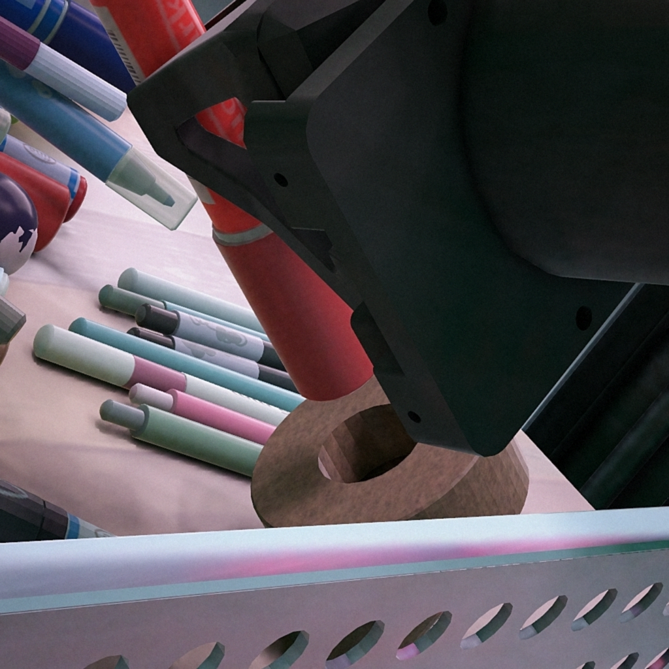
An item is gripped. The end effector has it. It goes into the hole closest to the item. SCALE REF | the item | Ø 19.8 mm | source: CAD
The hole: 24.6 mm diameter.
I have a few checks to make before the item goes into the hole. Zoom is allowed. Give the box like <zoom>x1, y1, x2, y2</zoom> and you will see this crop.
<zoom>160, 190, 500, 530</zoom>
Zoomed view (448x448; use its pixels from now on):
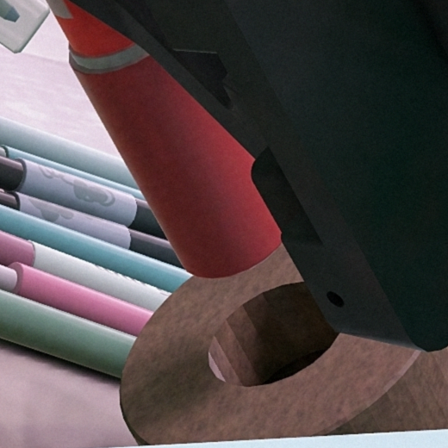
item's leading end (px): (238, 241)
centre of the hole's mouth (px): (276, 333)
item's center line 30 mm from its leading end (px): (162, 100)
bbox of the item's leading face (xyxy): [183, 200, 294, 282]
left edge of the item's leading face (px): (184, 270)
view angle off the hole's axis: 54°
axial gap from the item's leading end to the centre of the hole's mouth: 17 mm
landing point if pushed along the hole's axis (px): (279, 317)
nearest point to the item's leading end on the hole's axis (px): (234, 256)
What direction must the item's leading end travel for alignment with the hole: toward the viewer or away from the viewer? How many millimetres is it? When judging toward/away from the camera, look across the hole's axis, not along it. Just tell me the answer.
toward, 4 mm
